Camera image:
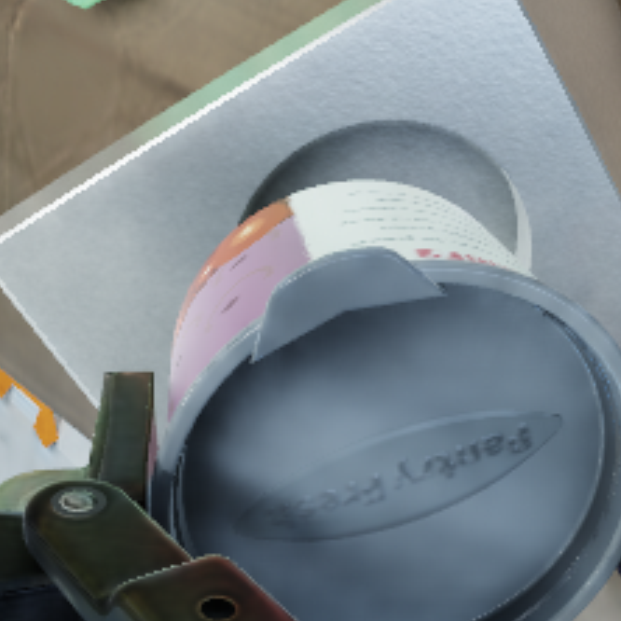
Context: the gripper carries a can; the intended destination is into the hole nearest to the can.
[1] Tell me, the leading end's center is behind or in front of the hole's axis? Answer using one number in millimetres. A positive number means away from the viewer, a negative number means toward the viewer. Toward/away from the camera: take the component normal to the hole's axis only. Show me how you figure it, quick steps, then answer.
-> Leading end at (352, 352), hole at (383, 268)
Gap along the axis ≈ 46.5 mm
Pushed straight in, it lands at (326, 245)
Its miss has a component of 37.9 px toward the viewer
Scale that way ≈ 4.34 px/mm
Offset = 37.9 / 4.34 = 8.7 mm
Answer: -8.7
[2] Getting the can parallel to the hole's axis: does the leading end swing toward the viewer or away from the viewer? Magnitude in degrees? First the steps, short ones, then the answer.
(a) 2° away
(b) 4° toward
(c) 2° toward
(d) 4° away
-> If it were straight, the can would be seen about 29° from end-on
It's seen about 25° from end-on
Its back end leans 29 - 25 = 4° toward the viewer, so its leading end points away from the viewer
Answer: b
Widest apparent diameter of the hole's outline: 306 px
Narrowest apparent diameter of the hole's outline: 274 px
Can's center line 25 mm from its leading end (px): (376, 418)
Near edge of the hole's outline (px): (341, 125)
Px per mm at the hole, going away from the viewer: 4.3
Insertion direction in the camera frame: [0.00, -0.42, 0.91]
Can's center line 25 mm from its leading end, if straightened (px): (370, 431)
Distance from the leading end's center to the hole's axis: 13.4 mm
